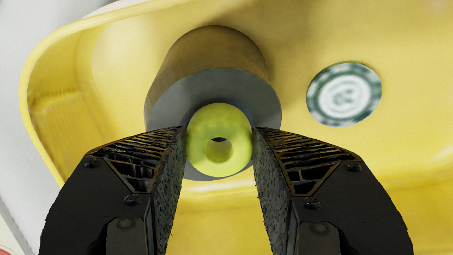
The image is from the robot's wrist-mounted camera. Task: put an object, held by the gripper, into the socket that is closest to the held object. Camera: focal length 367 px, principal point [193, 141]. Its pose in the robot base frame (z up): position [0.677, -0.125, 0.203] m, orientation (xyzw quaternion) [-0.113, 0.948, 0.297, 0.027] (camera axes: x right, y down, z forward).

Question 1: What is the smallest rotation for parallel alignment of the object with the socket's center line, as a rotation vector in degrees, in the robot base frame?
[-7, -15, -2]
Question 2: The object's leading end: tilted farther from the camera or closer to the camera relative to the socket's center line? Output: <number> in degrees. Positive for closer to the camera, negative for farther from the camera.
-13.9
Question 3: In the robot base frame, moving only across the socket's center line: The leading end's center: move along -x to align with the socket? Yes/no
yes
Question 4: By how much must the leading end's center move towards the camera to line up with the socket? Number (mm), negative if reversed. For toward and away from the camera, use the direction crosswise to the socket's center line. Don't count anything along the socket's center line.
-6.5
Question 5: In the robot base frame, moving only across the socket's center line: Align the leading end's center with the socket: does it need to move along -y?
no
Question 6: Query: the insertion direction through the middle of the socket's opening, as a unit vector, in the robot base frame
[0.30, 0.00, -0.95]
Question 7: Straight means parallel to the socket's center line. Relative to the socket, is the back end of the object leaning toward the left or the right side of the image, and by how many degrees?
Toward the left side, 9.2 degrees
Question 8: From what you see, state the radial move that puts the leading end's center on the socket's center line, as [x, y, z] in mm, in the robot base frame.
[-1.9, 6.3, -0.6]
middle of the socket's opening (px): [215, 130]
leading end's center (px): [218, 129]
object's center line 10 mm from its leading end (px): [219, 140]
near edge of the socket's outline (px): [206, 106]
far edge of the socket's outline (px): [224, 153]
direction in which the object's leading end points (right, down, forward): [0.06, -0.46, 0.88]
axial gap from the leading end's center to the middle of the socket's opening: 8.2 mm
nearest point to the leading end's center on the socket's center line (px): [219, 141]
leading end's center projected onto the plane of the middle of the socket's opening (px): [214, 119]
